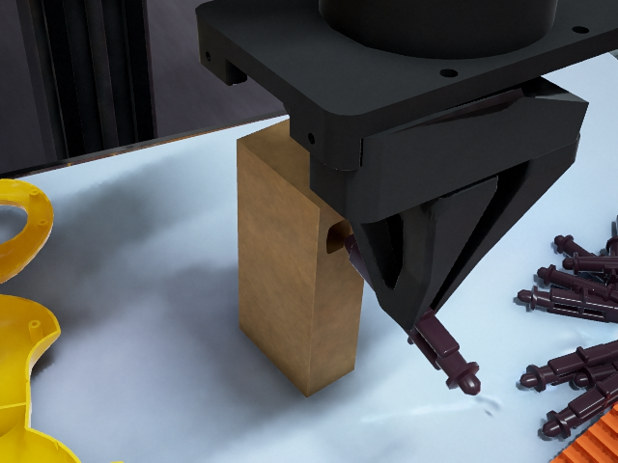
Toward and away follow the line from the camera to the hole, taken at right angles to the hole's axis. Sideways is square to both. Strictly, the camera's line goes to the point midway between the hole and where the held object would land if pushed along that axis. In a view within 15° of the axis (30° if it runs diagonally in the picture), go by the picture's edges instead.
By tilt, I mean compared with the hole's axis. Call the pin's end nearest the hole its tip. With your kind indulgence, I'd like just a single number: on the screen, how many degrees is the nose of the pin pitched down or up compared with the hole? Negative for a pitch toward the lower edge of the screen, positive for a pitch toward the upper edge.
+9°

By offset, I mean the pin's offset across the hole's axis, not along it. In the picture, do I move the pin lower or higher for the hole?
Move it lower in the picture.

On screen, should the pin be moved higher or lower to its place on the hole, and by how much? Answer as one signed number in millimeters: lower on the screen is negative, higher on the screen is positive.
-1.7 mm
